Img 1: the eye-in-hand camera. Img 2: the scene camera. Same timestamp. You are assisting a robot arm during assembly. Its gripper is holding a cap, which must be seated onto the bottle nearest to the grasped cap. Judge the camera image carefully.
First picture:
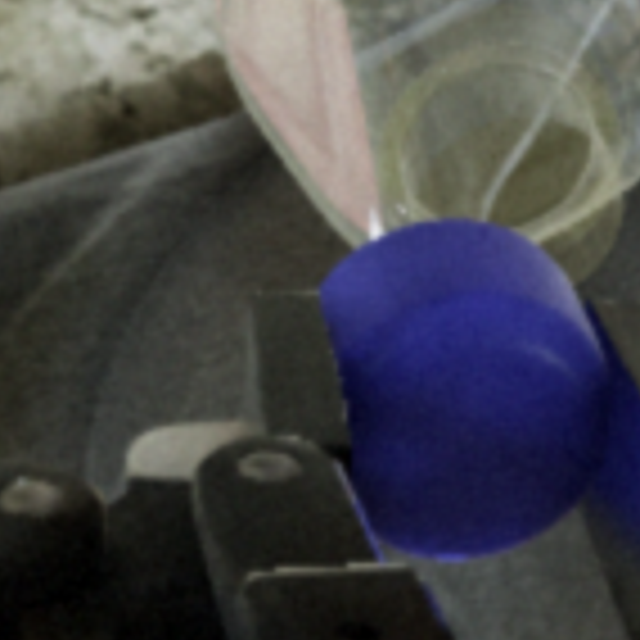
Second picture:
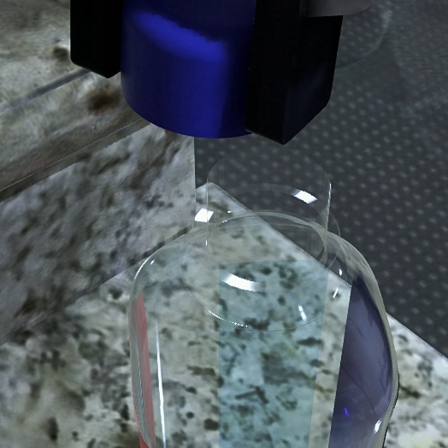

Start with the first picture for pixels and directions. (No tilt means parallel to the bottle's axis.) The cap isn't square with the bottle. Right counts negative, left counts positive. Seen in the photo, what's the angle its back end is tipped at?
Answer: -3°
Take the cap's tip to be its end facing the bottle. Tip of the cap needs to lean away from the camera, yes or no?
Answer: No
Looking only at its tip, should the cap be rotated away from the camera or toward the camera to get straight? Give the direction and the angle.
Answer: Toward the camera, 3°
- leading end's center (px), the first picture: (440, 350)
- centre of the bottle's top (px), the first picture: (519, 214)
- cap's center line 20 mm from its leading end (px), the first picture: (472, 450)
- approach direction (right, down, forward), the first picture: [-0.02, -0.44, 0.90]
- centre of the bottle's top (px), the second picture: (269, 185)
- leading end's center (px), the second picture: (206, 89)
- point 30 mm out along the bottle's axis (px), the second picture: (274, 64)
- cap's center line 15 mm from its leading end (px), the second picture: (211, 18)
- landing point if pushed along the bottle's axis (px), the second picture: (208, 179)
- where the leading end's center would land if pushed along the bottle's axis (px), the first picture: (419, 246)
